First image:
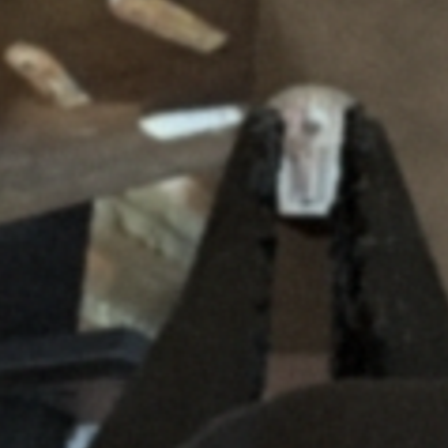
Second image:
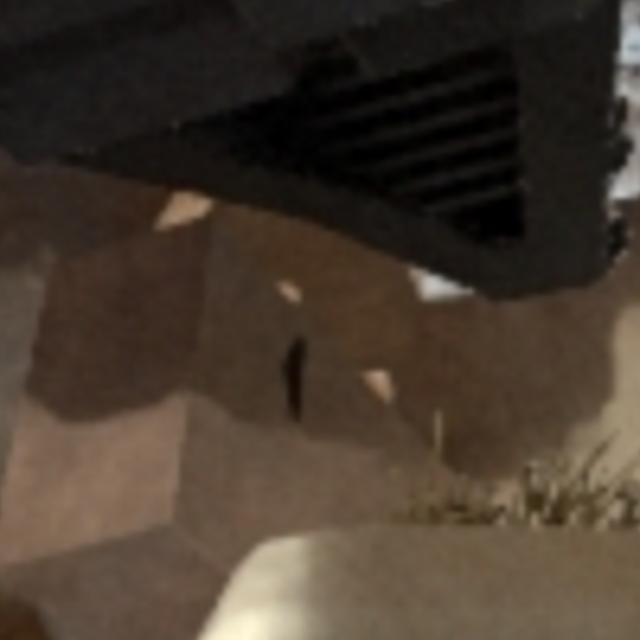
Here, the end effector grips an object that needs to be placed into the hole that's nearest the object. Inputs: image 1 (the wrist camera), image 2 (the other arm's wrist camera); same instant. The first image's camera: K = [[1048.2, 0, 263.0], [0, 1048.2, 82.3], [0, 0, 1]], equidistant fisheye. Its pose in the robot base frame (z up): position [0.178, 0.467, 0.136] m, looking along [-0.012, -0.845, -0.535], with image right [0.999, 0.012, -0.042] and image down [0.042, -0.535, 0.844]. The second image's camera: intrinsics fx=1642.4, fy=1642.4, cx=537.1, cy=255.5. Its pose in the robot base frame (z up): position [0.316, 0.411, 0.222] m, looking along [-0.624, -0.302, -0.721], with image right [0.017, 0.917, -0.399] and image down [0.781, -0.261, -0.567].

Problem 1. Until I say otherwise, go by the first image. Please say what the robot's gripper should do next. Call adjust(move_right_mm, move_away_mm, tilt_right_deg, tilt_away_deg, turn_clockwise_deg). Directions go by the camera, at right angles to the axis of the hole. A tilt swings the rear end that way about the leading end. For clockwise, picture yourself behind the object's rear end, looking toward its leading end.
adjust(2.3, 9.4, 1, -7, 0)
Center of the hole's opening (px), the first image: (317, 225)
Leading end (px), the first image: (304, 211)
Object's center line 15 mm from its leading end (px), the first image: (308, 151)
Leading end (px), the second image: (421, 273)
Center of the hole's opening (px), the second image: (293, 373)
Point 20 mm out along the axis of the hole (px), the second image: (422, 337)
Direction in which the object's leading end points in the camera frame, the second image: [-0.96, 0.20, 0.21]
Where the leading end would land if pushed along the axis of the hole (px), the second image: (261, 319)
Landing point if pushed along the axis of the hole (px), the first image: (297, 274)
